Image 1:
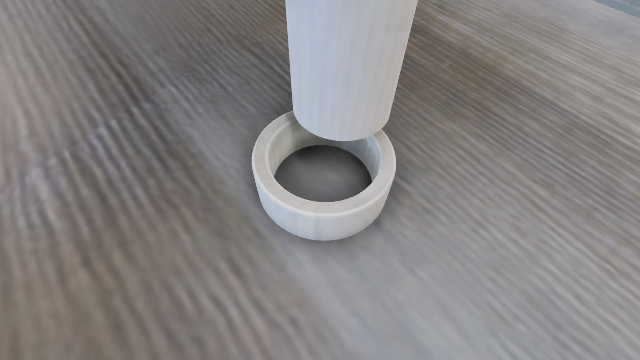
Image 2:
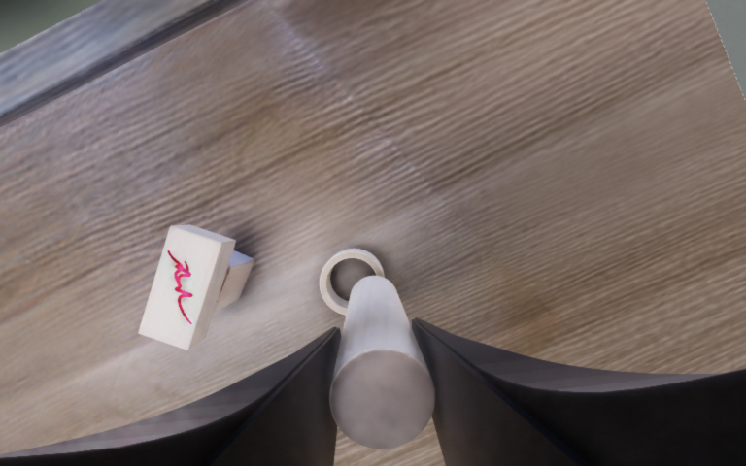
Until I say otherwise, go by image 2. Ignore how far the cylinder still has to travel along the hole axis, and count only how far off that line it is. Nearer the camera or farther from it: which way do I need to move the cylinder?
Nearer the camera.

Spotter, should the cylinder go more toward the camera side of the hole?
Yes

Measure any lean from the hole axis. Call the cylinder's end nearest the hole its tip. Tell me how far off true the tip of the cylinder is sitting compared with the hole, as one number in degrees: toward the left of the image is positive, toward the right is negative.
2°

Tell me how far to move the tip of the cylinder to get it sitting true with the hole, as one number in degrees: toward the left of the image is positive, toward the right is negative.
-2°

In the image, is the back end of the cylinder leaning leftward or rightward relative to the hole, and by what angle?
Rightward, 2°

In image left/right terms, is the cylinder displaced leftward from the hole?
No

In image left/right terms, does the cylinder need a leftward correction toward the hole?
Yes
